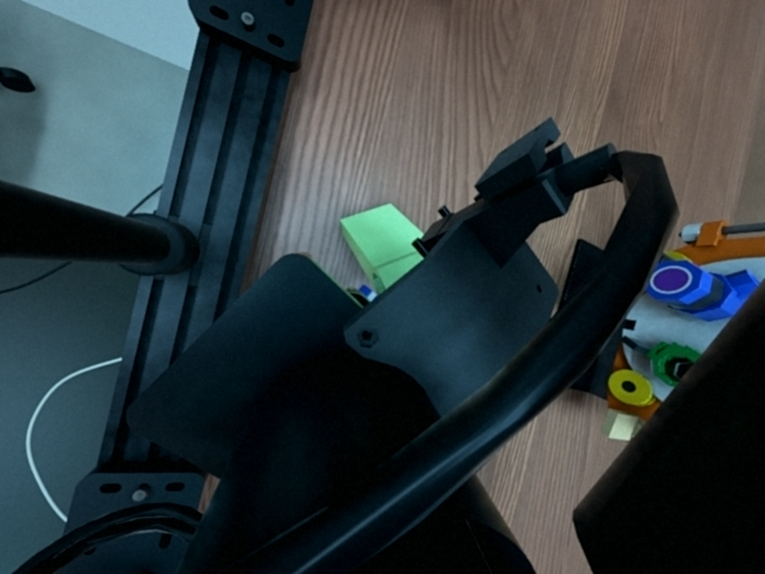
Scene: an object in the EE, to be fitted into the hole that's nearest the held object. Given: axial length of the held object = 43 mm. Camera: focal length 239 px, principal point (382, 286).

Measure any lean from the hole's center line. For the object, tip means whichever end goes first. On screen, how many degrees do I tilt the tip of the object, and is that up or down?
25°, down
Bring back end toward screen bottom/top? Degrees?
Toward screen top, 25°
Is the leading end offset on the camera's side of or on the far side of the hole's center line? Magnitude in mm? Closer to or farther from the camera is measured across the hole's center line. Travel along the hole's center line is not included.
Can't tell exactly from this view: probably between 2.0 mm to the camera's side and 11.0 mm to the far side. A closer look or another angle would help.
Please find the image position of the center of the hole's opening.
(378, 284)
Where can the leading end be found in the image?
(371, 292)
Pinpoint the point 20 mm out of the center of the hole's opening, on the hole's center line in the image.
(352, 295)
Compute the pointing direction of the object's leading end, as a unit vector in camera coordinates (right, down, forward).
[0.65, -0.74, 0.17]
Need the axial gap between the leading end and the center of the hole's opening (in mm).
5.4
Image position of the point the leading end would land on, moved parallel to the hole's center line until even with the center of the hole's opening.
(378, 289)
